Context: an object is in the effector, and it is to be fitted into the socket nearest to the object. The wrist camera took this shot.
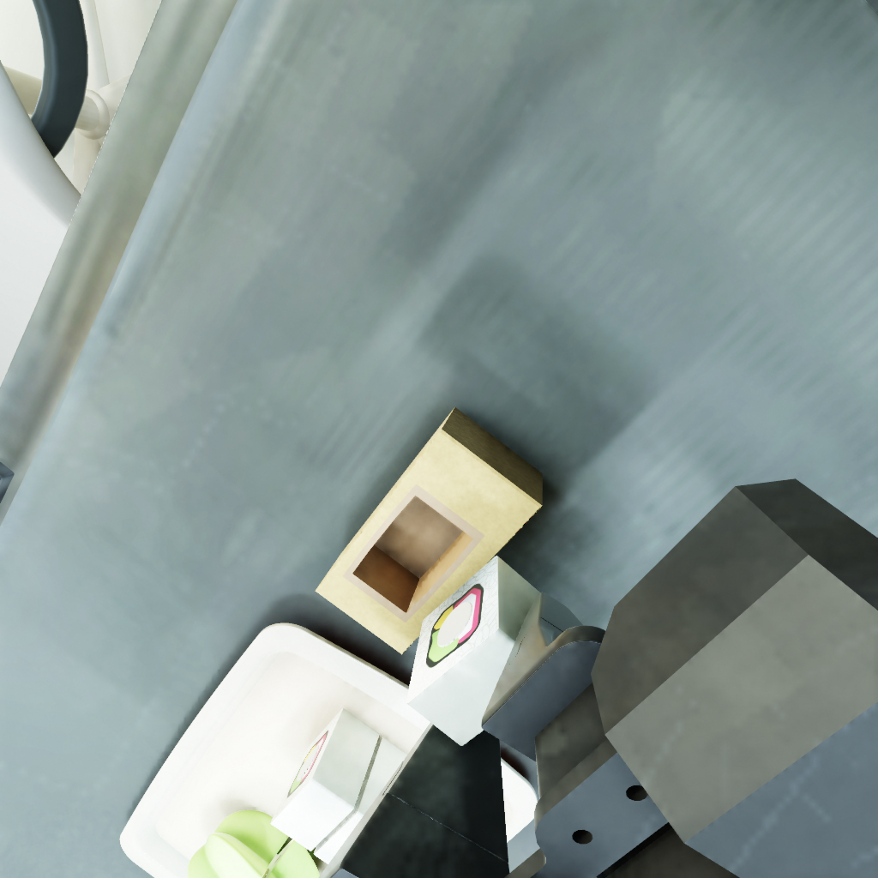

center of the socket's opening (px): (410, 556)
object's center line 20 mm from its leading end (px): (480, 647)
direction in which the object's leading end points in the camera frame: [0.10, -0.32, 0.94]
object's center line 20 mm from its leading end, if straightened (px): (474, 647)
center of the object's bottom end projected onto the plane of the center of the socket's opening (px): (482, 601)
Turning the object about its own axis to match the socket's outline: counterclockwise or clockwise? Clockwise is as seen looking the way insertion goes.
counterclockwise
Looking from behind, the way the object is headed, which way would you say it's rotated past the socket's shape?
Clockwise.
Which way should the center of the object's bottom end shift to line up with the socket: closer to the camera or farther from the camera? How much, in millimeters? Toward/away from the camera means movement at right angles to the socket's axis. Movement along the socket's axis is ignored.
8.0 mm closer
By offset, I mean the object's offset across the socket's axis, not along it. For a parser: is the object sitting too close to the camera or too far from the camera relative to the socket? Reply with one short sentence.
It is too far from the camera.
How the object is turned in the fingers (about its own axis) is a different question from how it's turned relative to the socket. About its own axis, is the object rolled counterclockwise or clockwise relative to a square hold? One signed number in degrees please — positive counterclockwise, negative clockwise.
-8
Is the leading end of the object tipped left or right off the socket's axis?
left
